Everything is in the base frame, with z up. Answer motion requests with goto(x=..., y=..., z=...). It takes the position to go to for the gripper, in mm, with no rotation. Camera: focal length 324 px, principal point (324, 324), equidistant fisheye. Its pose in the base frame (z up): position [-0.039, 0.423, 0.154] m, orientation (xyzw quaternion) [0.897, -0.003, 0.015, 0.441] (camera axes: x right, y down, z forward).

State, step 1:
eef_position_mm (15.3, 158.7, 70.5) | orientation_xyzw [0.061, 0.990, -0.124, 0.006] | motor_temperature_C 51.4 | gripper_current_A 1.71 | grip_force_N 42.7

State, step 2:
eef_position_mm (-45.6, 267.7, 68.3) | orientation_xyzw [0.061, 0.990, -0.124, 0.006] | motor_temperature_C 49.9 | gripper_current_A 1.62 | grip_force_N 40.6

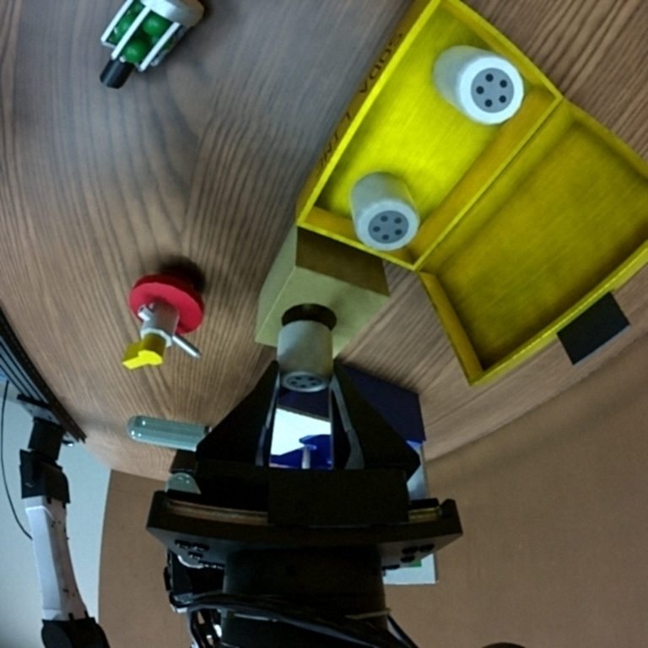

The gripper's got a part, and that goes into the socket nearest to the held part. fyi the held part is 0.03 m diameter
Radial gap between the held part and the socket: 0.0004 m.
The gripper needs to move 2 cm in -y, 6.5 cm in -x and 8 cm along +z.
goto(x=-110.6, y=247.7, z=148.3)
